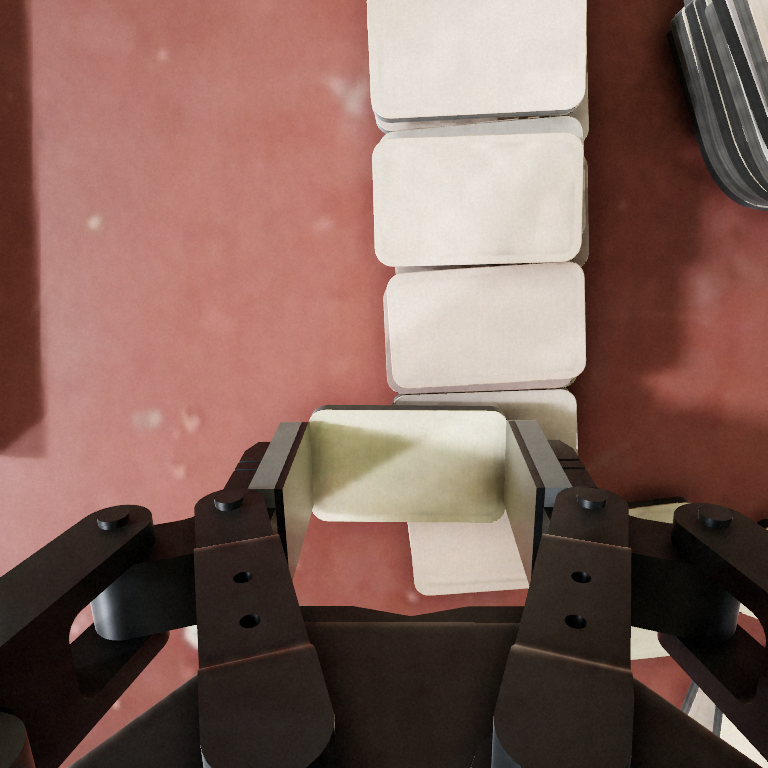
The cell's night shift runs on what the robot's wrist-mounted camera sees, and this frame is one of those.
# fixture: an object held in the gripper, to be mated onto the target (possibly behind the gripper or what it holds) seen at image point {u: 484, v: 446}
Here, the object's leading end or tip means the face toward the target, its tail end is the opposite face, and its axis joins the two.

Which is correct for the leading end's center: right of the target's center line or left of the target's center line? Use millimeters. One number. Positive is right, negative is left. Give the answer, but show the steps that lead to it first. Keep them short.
Leading end at (407, 460), target at (484, 446)
Gap along the axis ≈ 8.6 mm
Pushed straight on, it lands at (407, 451)
Its miss has a component of 75.6 px left
Scale that way ≈ 3.85 px/mm
Offset = 75.6 / 3.85 = 19.6 mm
=> -19.6
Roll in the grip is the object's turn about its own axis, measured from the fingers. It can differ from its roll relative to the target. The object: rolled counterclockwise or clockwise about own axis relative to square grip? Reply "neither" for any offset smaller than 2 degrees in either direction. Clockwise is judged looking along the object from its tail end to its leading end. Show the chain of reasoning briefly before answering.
Across its leading end, its midline runs from (312, 459) to (504, 461)
Square in the fingers, that would run from (312, 461) to (504, 460)
So it's rolled about 1° clockwise
=> neither
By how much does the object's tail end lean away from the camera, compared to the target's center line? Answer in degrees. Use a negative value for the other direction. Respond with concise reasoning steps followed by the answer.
Leading end at (407, 460)
10 mm back along its center line: (408, 475)
If it were straight, that would be at (408, 473)
The difference has a component of 2.5 px away from the camera
At about 4.14 px/mm, that's 2.5 / 4.14 = 0.6 mm
Its tail end leans asin(0.6 / 10) = 3° that way, so its leading end points toward the camera
=> 3
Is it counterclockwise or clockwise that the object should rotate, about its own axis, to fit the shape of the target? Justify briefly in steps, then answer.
Across its leading end, its midline runs from (312, 459) to (504, 461)
Matched to the target, that would run from (312, 463) to (504, 457)
So it's rolled about 3° clockwise
=> counterclockwise
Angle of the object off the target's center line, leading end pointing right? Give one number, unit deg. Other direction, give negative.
1
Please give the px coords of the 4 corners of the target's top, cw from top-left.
(389, 395), (578, 387), (577, 496), (394, 502)
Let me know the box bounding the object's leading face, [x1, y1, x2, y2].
[310, 404, 506, 515]
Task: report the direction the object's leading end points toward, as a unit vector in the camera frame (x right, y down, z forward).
[0.03, -0.23, 0.97]
